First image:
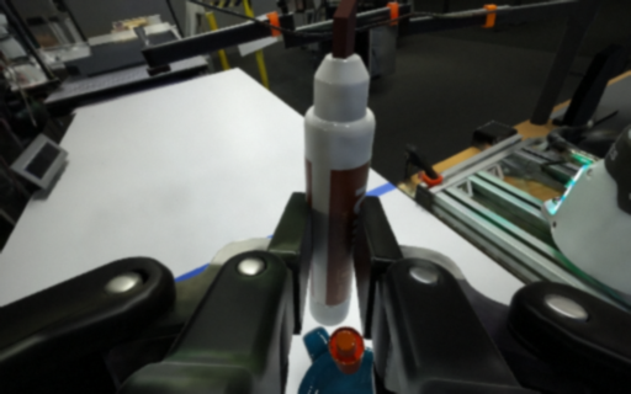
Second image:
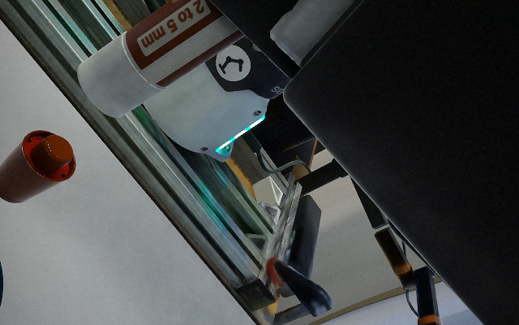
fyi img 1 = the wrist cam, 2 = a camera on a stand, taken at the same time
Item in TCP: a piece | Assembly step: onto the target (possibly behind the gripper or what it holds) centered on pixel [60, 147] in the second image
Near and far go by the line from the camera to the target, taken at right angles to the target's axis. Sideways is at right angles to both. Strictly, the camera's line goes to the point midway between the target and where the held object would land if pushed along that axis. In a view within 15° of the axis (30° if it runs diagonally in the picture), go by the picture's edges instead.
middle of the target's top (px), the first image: [345, 340]
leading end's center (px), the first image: [329, 306]
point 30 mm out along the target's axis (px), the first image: [341, 311]
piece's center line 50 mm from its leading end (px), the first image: [333, 231]
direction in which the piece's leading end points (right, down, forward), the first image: [0.00, 0.76, 0.65]
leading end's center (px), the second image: [102, 90]
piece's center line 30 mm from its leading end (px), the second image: [185, 33]
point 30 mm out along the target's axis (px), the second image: [122, 99]
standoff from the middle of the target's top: 29 mm
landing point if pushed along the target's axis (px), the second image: [42, 138]
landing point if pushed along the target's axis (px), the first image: [334, 334]
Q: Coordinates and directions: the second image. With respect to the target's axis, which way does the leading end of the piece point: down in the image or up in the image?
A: up
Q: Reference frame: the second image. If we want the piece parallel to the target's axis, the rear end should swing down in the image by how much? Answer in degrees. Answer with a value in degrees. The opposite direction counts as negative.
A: -4
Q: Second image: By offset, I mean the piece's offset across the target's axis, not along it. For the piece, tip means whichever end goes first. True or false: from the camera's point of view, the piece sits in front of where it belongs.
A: True
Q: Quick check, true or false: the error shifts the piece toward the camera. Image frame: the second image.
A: True
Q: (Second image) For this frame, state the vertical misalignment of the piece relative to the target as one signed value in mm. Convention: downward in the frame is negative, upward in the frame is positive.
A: +5 mm
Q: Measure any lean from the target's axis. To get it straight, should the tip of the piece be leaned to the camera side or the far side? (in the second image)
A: Lean it 6° to the far side.
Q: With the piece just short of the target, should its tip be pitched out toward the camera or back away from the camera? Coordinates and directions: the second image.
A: Back away from the camera
